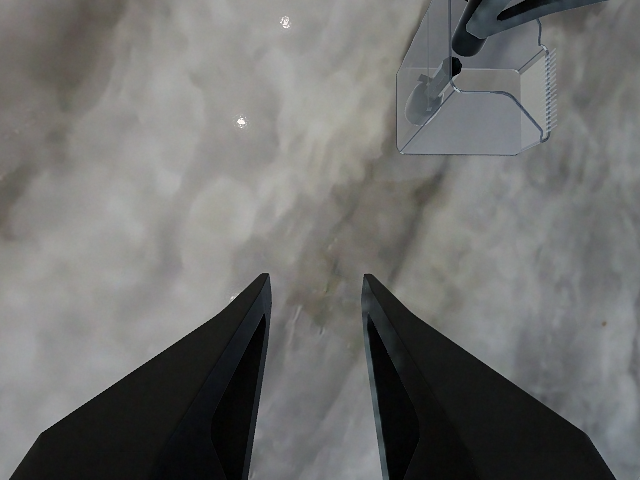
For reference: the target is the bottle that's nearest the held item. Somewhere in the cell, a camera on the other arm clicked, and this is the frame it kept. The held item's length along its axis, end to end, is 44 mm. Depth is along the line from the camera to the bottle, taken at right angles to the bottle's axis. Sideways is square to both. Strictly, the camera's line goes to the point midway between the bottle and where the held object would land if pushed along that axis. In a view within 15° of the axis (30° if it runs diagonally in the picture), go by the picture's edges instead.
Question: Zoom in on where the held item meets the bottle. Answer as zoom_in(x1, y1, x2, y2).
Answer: zoom_in(400, 10, 500, 110)
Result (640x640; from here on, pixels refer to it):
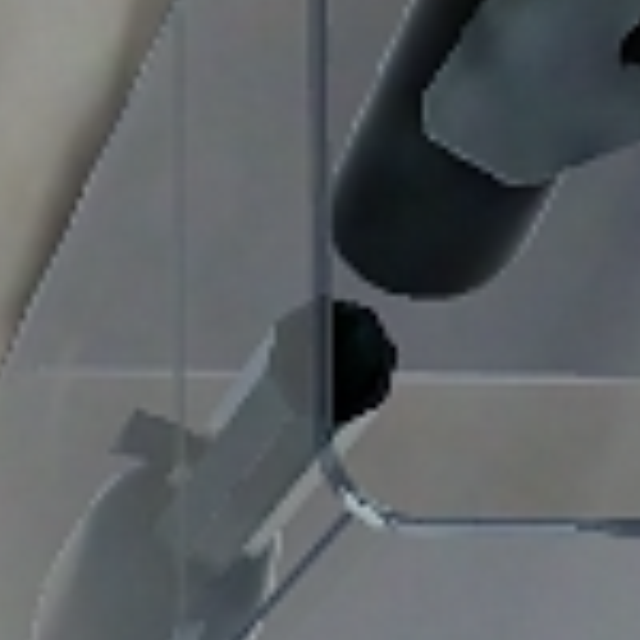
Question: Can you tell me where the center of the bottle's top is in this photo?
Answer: (332, 360)
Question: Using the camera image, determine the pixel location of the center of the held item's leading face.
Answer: (427, 212)
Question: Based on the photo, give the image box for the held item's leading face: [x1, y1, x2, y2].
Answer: [324, 126, 531, 300]
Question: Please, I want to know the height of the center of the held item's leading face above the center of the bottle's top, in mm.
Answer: 32
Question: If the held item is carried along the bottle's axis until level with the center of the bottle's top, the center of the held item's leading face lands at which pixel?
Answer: (294, 392)
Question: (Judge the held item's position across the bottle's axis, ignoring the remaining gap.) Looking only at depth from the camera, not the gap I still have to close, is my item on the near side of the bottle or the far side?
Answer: It's on the near side.
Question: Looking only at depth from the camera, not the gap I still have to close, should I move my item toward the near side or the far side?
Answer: Toward the far side.
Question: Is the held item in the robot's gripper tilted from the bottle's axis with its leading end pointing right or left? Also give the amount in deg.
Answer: 9.7 degrees right
